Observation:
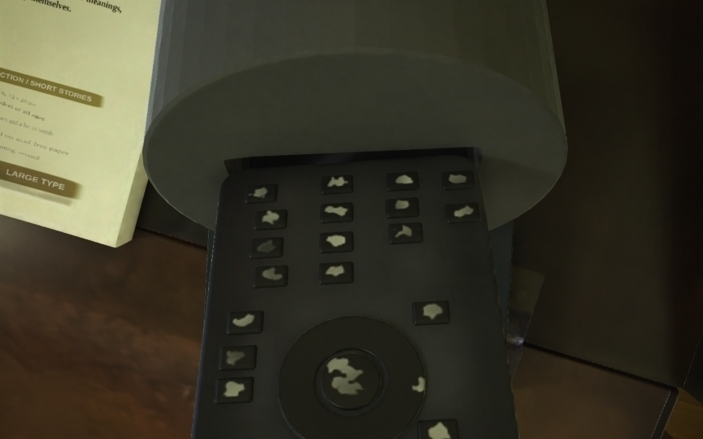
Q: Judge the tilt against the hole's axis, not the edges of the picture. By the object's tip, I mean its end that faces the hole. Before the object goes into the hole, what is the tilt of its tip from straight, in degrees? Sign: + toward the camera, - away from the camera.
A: -12°
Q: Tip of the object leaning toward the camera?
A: No
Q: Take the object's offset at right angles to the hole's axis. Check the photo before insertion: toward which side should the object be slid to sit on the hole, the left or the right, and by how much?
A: The right, 0.8 mm
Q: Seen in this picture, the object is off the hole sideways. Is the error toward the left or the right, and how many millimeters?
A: Toward the left, 0.8 mm
